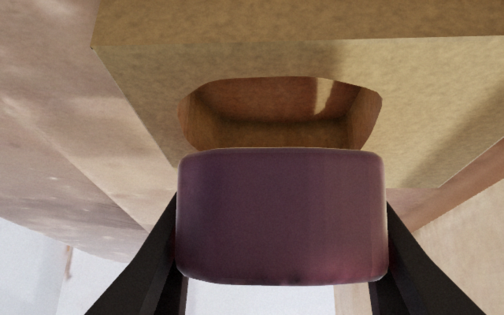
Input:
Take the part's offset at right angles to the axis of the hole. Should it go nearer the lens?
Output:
Yes
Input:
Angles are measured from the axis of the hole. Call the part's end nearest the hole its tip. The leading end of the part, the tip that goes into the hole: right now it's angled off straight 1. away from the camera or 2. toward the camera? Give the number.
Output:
2
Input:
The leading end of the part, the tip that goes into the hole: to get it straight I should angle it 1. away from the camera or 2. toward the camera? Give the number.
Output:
1
